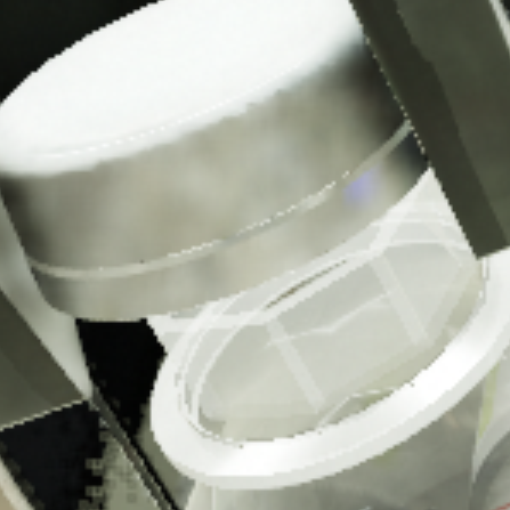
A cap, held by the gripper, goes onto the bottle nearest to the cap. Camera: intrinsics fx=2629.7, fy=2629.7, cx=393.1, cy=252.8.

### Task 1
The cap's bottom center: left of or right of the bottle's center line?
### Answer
left
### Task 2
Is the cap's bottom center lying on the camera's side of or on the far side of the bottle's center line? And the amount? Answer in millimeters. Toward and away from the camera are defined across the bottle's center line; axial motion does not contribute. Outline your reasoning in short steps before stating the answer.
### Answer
Bottom at (242, 208), bottle at (275, 225)
Gap along the axis ≈ 4.7 mm
Pushed straight on, it lands at (273, 263)
Its miss has a component of 32.5 px towards the camera
Scale that way ≈ 7.06 px/mm
Offset = 32.5 / 7.06 = 4.6 mm
=> 4.6 mm to the camera's side
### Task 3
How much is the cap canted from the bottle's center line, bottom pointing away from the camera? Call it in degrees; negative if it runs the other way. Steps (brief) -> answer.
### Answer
Bottom at (242, 208)
10 mm back along its center line: (182, 74)
If it were straight, that would be at (173, 86)
The difference has a component of 7.5 px away from the camera
At about 6.45 px/mm, that's 7.5 / 6.45 = 1.2 mm
Its top leans asin(1.2 / 10) = 7° that way, so its bottom points towards the camera
=> -7
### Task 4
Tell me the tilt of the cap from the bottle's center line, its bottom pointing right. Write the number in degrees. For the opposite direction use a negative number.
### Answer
-5
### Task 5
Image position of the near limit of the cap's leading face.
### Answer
(284, 279)
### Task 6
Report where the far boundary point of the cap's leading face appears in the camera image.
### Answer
(206, 147)
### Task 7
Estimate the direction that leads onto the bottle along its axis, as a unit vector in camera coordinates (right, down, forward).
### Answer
[0.41, 0.77, 0.50]
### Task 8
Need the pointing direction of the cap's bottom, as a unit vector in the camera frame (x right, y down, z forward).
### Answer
[0.36, 0.85, 0.39]
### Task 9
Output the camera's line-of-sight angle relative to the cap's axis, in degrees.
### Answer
70
